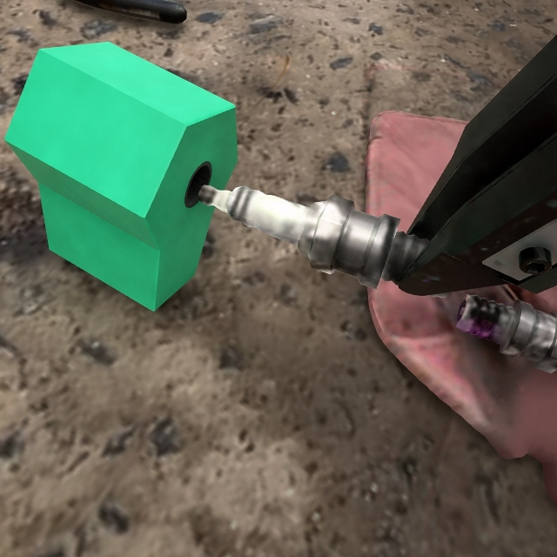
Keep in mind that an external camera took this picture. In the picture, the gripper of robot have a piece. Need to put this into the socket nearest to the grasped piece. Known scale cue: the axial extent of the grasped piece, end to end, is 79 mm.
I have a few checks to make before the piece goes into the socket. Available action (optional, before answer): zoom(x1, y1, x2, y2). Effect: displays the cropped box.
zoom(150, 110, 370, 330)
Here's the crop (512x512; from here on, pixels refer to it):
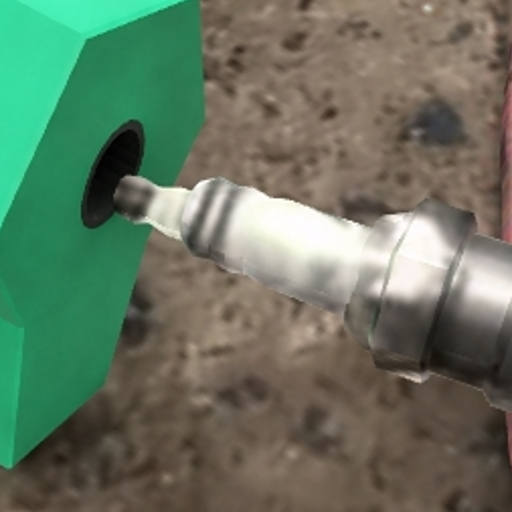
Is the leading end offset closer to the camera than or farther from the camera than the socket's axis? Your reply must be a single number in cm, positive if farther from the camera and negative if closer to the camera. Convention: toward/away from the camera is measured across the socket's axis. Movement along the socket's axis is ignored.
-0.1
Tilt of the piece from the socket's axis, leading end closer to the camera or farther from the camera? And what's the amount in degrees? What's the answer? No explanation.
Farther, 3.7 degrees
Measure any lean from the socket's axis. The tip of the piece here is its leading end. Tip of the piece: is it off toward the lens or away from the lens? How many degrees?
Away from the lens, 3.7°
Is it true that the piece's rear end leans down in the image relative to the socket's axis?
No
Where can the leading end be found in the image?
(122, 195)
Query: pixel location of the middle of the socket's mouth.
(113, 175)
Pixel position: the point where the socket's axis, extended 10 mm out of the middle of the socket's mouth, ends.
(176, 209)
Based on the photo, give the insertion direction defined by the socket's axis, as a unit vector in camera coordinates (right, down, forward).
[-0.87, -0.48, 0.14]
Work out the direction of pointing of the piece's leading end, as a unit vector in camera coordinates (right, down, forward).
[-0.92, -0.32, 0.22]
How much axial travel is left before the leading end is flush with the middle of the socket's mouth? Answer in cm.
0.3 cm
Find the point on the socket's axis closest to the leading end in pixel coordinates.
(130, 184)
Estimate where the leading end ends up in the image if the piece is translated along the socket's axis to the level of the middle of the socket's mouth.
(105, 186)
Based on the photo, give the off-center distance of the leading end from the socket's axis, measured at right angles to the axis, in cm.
0.2 cm
